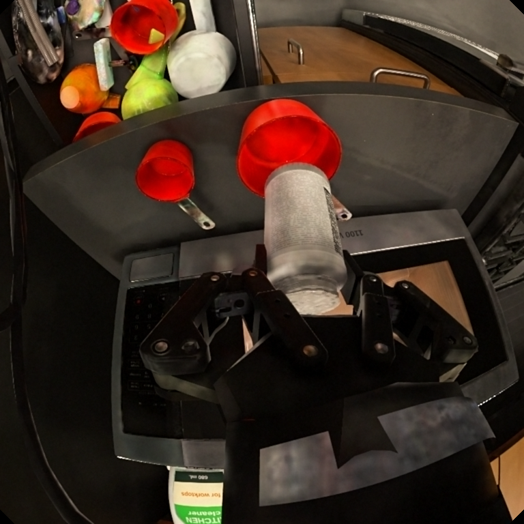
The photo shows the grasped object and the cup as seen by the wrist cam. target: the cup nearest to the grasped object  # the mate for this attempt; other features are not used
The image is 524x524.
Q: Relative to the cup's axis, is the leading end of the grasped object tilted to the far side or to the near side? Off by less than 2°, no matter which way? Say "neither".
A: Far side
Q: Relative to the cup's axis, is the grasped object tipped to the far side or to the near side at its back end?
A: Near side
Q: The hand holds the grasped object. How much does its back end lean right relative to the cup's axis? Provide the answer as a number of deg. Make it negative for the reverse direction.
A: -7
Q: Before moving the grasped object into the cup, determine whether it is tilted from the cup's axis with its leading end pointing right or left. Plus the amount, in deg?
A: 7° right
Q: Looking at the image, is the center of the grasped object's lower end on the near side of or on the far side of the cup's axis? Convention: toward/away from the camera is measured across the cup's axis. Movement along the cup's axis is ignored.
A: Far side
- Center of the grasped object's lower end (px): (296, 185)
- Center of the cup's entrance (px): (290, 163)
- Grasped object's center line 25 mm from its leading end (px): (299, 207)
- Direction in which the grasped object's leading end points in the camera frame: [0.02, -0.86, 0.51]
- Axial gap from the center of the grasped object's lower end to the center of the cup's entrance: 21.0 mm
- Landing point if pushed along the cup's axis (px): (291, 169)
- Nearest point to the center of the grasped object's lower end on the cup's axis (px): (295, 179)
